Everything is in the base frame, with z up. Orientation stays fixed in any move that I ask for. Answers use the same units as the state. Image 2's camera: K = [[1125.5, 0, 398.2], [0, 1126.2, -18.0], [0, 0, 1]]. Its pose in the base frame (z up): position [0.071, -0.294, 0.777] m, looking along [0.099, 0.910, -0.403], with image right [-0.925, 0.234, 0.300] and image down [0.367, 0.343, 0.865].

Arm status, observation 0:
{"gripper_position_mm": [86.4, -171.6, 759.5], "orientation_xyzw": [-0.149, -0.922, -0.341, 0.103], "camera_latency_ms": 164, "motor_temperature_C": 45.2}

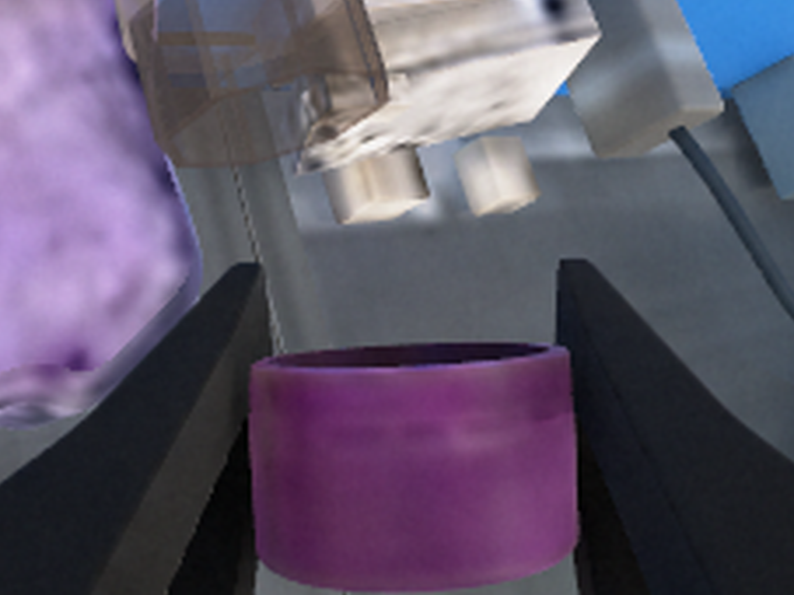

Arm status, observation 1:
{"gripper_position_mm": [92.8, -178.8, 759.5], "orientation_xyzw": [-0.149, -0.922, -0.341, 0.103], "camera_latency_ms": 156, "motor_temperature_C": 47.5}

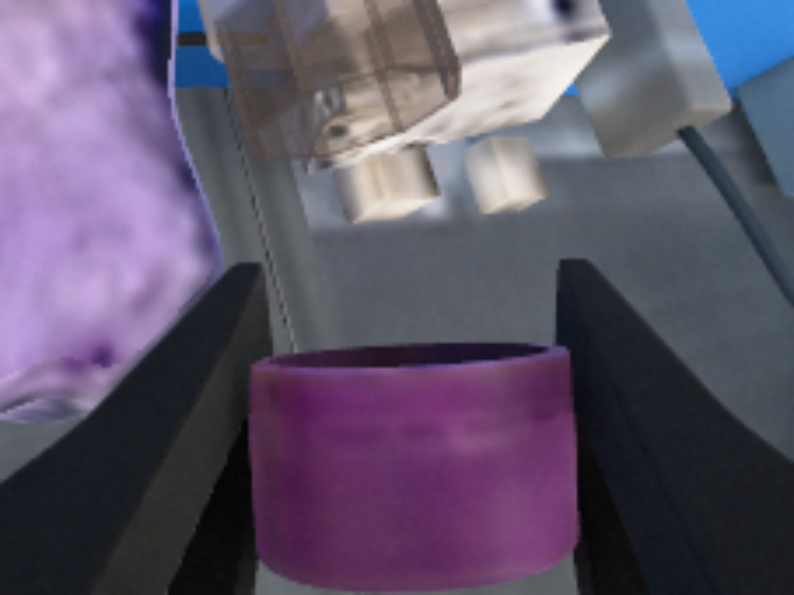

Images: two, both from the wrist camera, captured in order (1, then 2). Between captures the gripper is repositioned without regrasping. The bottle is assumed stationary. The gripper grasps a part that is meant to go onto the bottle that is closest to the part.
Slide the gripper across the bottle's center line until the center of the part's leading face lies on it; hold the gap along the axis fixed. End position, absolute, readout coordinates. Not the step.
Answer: [91.4, -175.8, 759.5]
